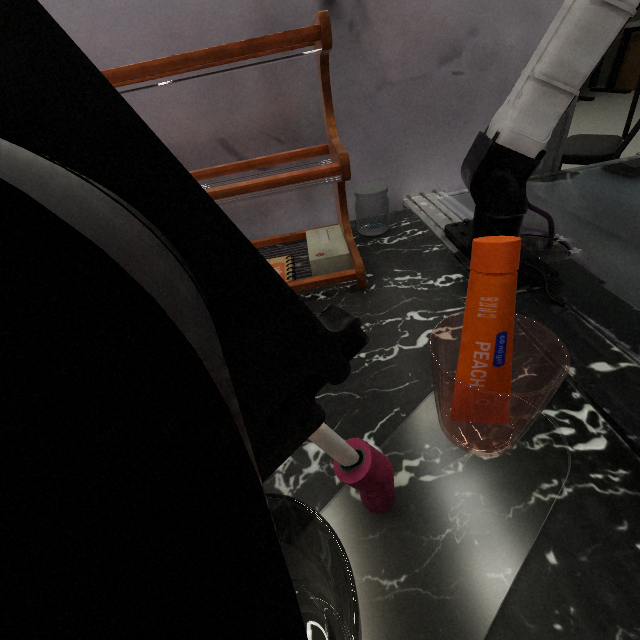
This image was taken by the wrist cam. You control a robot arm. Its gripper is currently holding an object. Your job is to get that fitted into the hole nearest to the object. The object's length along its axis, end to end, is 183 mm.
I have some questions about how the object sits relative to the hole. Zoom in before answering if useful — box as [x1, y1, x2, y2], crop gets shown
[290, 390, 390, 490]
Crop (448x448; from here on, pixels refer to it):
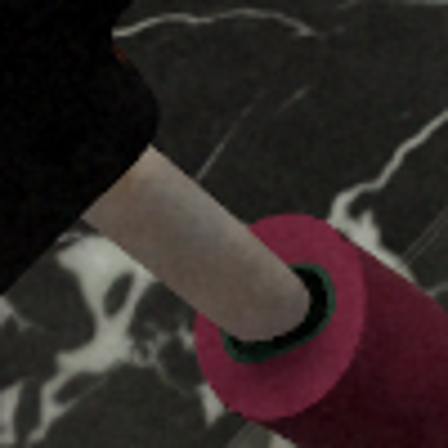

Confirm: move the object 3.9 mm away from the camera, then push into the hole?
Not yet. Swing the object's rear end 6.0° down in the image and 5.7° towards the camera, pivoting on its leading end. Then make that move, and slide it straight in.
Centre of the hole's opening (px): (276, 312)
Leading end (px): (285, 324)
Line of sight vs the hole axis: 35.7°
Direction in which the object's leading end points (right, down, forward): [0.58, 0.66, 0.47]
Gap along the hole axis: 2.3 mm
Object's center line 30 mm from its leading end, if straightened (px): (165, 251)
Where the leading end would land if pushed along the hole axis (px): (293, 329)
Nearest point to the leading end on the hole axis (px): (268, 307)
